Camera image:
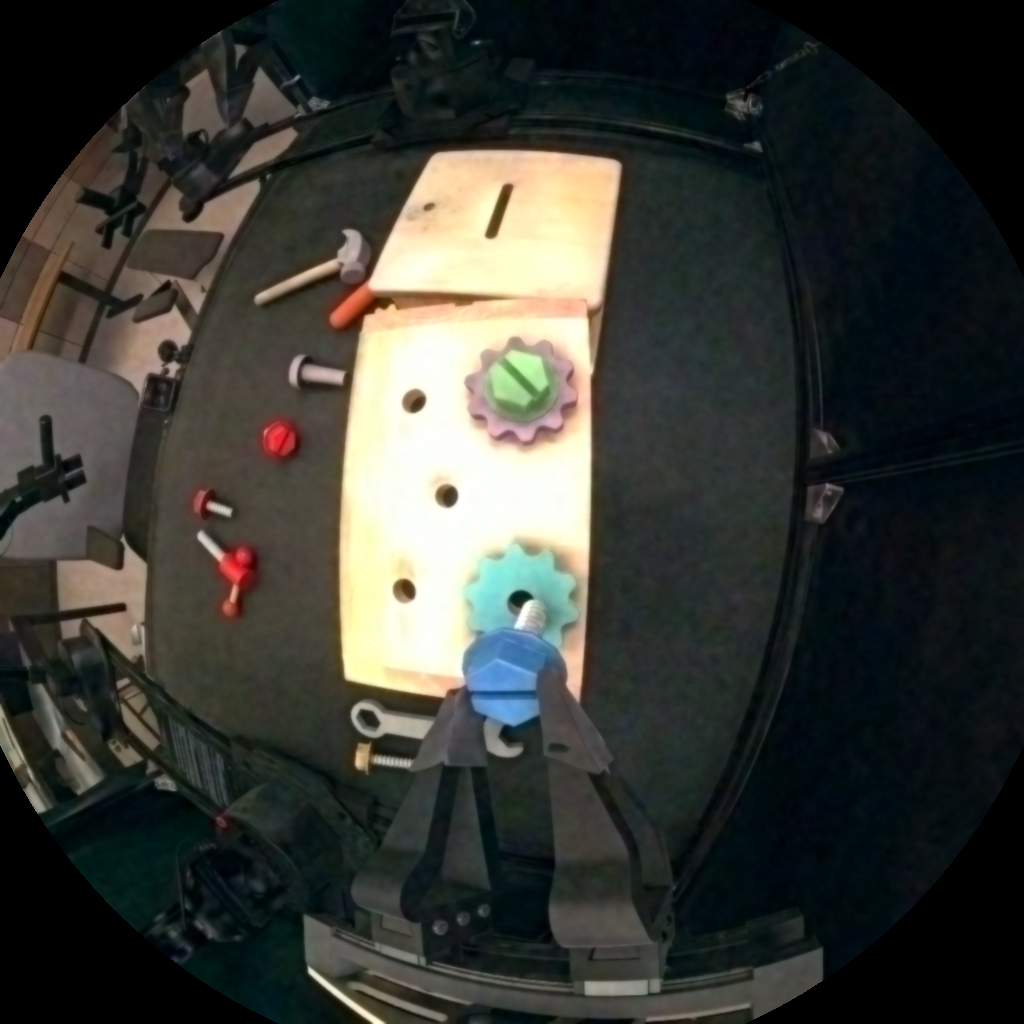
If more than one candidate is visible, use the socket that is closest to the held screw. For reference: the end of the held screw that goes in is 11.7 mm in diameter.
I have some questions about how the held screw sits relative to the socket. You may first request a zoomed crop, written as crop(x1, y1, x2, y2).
crop(480, 580, 600, 700)
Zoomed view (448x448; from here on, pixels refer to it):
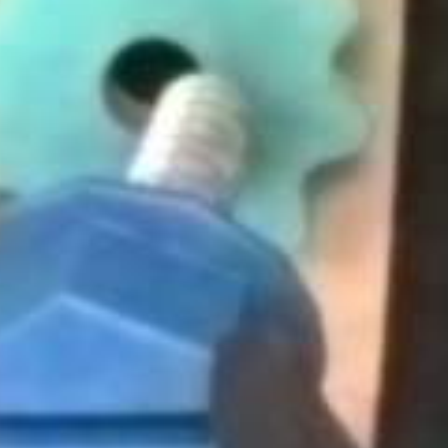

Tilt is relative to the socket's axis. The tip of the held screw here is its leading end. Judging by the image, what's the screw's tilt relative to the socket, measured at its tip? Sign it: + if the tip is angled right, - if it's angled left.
5°

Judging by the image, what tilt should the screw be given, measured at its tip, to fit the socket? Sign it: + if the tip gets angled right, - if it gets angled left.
-5°

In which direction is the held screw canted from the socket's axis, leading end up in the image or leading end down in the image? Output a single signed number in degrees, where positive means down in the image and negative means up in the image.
-15

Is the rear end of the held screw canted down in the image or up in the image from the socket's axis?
Down

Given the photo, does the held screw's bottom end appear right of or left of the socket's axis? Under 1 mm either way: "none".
Right

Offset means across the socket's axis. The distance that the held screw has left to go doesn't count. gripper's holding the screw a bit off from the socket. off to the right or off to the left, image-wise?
to the right

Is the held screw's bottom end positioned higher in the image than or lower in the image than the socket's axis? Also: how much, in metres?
Lower, 0.0022 m
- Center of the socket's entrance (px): (153, 88)
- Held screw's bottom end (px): (203, 111)
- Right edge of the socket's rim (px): (204, 89)
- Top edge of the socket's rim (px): (153, 38)
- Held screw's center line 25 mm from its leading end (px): (164, 222)
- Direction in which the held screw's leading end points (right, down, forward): [0.21, -0.22, 0.95]

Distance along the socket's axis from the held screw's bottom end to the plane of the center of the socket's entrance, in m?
Unclear when looking along the axis: about 0.0000 to 0.0090 m. A look from the side would settle it.
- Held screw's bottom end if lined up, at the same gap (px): (151, 92)
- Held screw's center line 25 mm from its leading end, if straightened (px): (186, 163)
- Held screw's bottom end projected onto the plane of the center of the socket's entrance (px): (204, 107)
